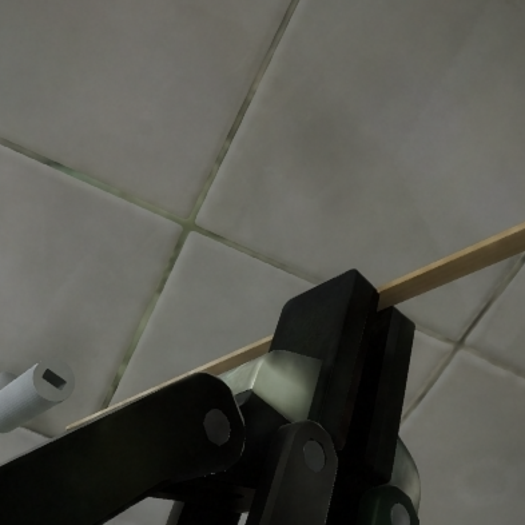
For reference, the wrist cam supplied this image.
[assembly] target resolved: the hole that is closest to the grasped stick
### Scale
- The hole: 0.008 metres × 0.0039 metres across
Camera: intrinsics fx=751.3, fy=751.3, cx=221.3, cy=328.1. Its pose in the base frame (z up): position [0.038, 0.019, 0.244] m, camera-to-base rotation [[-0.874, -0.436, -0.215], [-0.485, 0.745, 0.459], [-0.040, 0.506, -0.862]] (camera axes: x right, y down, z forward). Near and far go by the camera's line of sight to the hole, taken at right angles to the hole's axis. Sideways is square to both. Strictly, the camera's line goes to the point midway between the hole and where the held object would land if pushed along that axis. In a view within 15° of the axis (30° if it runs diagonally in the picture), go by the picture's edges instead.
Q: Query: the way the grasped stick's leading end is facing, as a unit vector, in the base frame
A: [0.25, 0.86, -0.45]

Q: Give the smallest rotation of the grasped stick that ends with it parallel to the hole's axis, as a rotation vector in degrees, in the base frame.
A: [-2, 2, 3]

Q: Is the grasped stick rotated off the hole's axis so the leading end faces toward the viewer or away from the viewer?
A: Toward

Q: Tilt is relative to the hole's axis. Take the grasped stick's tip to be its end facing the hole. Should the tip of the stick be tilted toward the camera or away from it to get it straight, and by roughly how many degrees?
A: Away from the camera, 3°

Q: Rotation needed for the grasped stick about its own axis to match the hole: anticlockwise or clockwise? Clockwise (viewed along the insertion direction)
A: Clockwise

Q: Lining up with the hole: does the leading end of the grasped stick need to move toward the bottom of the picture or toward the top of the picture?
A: Up

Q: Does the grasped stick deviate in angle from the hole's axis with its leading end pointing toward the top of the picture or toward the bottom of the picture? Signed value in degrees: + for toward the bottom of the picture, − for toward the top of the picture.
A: -2

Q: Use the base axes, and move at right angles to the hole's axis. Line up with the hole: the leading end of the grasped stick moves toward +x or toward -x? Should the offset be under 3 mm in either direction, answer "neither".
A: +x
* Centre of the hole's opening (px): (54, 379)
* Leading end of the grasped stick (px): (73, 430)
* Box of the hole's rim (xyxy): [41, 367, 67, 391]
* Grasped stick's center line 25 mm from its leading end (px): (114, 413)
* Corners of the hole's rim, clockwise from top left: (47, 367), (67, 381), (61, 391), (41, 377)
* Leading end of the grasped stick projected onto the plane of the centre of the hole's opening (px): (69, 432)
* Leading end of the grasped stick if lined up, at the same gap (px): (58, 376)
